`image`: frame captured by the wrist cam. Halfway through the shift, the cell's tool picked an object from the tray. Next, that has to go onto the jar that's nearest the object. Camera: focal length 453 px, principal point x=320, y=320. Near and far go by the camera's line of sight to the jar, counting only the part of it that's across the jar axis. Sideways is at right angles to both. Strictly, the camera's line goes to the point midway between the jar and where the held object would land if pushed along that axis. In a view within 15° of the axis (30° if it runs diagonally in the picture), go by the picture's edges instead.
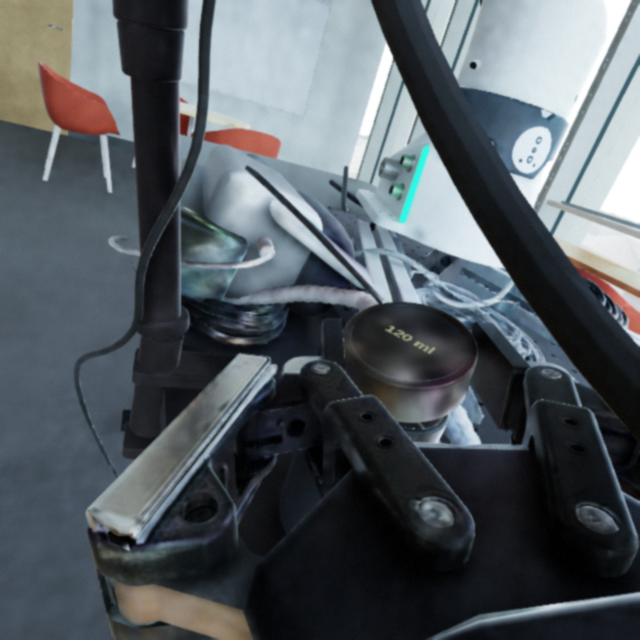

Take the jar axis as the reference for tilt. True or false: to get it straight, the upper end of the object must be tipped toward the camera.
False

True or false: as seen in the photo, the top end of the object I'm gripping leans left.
True

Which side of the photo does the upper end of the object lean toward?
The left.
